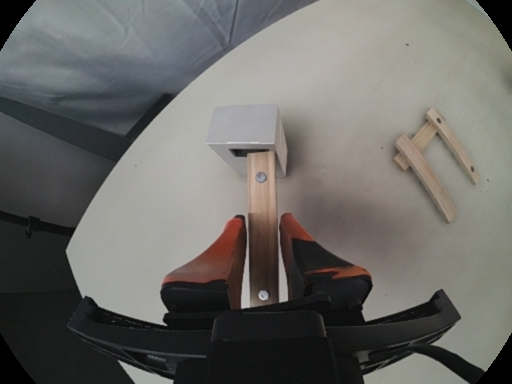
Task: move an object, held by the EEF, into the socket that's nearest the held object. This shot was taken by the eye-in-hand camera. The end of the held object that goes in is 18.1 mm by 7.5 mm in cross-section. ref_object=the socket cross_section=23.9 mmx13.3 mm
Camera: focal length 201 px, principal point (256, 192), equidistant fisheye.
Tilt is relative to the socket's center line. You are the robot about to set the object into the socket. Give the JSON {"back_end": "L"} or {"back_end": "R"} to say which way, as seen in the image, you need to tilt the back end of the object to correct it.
{"back_end": "L"}
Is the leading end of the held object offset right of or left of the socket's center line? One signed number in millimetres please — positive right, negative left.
8
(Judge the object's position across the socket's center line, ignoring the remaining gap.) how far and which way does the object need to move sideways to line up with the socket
8 mm left
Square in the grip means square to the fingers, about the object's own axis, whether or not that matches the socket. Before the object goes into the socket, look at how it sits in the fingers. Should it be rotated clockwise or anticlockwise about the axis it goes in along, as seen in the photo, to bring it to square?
It should be rotated clockwise.
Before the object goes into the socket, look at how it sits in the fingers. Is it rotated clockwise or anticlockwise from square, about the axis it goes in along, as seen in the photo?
It's rotated anticlockwise from square.
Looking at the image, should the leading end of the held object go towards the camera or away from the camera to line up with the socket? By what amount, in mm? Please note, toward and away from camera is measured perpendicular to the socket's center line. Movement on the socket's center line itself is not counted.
Away, 4 mm
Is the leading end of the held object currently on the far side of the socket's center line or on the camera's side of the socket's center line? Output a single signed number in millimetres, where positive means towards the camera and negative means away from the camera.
4
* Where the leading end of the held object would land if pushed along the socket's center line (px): (261, 152)
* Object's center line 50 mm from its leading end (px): (263, 228)
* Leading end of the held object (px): (261, 154)
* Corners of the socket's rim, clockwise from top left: (231, 149), (265, 149), (268, 157), (237, 156)
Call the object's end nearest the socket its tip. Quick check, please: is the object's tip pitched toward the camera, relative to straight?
No
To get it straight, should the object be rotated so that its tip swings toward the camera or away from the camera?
Toward the camera
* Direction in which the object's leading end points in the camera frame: [-0.02, -0.98, 0.21]
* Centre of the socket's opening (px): (250, 153)
